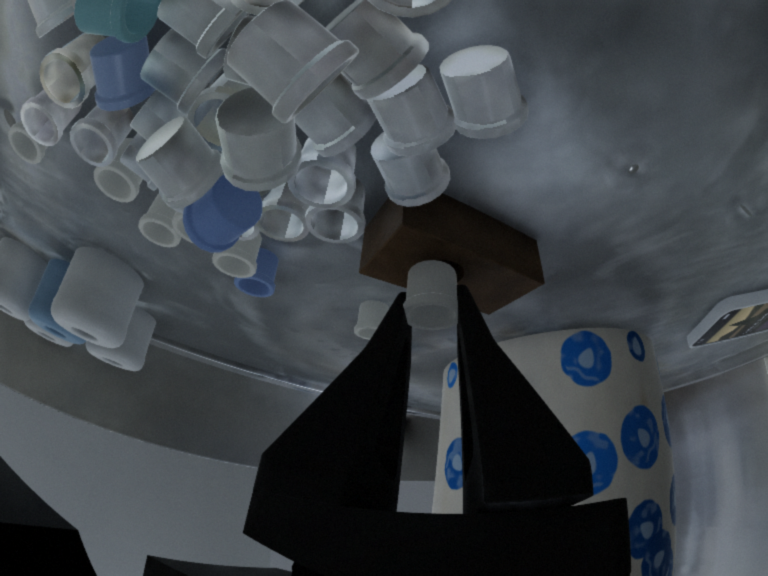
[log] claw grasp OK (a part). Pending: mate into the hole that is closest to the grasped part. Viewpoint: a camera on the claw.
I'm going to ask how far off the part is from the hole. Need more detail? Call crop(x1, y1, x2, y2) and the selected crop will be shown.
crop(370, 210, 480, 320)
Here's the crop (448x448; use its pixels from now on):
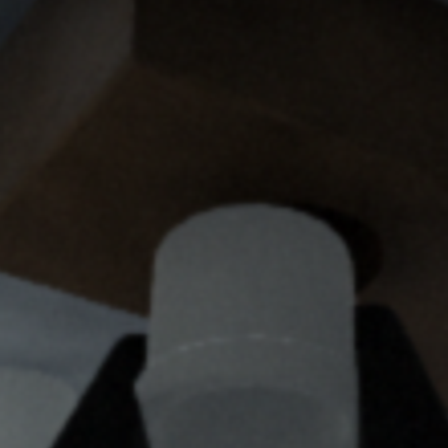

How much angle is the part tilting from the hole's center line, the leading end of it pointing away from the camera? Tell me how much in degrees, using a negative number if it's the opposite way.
+3

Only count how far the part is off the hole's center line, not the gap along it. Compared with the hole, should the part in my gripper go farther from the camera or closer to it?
It should go farther from the camera.

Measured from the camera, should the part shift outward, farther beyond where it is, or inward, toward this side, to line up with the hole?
Outward

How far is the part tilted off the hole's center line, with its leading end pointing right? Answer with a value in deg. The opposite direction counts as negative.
0

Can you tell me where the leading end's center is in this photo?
(252,260)

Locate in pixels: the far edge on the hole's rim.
(281,311)

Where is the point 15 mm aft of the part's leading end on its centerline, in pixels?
(252,415)

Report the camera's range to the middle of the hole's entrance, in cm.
12.5 cm

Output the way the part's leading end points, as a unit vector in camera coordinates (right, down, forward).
[0.08, -0.84, 0.54]

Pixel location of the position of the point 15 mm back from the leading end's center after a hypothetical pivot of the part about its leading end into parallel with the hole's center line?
(251,420)

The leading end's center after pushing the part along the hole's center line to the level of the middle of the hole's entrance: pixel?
(252,236)

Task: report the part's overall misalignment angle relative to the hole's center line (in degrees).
3°
